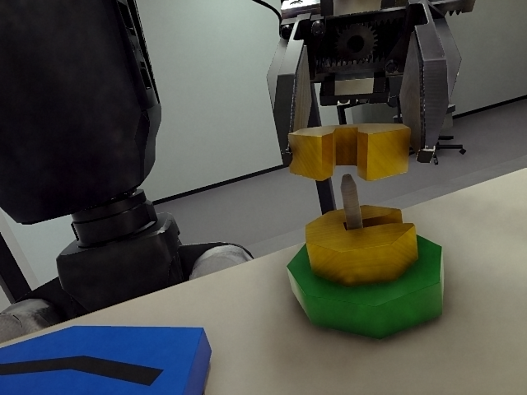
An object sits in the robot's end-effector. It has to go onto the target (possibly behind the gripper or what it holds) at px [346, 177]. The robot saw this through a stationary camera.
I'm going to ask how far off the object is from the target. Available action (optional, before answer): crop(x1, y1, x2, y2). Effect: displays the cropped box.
crop(240, 20, 450, 230)
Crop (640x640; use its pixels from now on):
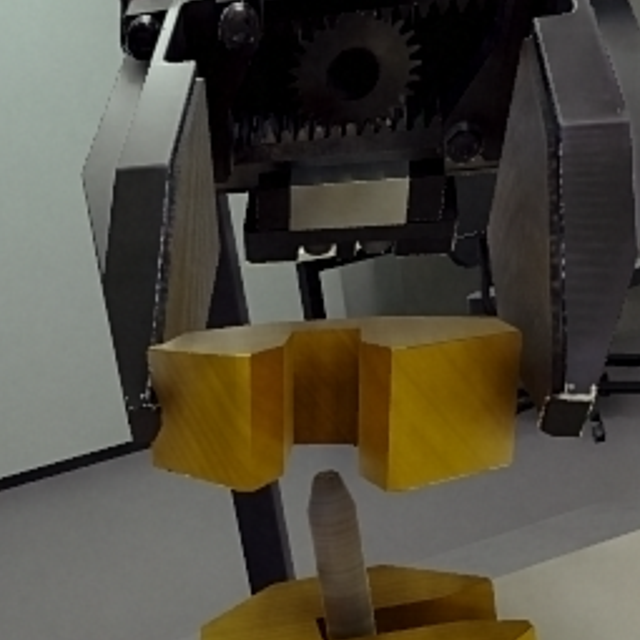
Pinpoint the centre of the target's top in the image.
(327, 481)
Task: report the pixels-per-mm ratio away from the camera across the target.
2.4
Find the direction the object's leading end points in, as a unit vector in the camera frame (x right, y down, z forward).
[0.07, 0.95, 0.30]
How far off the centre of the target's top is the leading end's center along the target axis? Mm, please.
3.6 mm
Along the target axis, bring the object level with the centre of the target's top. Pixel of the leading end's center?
(329, 481)
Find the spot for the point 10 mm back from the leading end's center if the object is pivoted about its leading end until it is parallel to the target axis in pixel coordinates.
(309, 362)
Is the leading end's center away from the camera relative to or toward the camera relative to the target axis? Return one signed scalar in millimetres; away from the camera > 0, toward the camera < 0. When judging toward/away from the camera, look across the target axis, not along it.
0.2
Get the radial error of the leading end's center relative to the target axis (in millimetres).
0.3 mm
